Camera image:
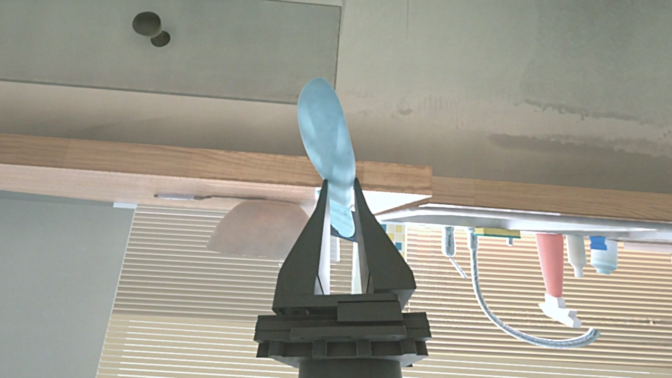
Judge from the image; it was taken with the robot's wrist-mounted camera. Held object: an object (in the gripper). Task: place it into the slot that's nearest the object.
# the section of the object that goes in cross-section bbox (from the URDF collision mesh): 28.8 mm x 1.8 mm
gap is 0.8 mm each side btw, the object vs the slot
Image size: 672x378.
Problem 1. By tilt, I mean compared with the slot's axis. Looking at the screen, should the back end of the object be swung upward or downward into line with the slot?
downward
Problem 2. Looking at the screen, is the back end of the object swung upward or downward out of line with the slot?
upward
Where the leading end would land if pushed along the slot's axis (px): (344, 235)
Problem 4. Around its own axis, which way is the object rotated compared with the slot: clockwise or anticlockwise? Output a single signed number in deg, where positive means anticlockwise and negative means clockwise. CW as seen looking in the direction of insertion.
-4
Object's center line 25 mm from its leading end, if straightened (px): (344, 236)
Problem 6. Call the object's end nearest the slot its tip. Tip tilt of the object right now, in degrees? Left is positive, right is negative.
-2°
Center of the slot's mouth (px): (344, 236)
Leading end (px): (344, 235)
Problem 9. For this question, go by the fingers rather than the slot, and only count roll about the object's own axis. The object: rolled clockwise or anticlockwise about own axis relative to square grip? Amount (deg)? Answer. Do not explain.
Clockwise, 23°
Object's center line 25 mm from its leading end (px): (344, 232)
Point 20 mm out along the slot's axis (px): (344, 236)
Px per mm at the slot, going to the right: 0.6
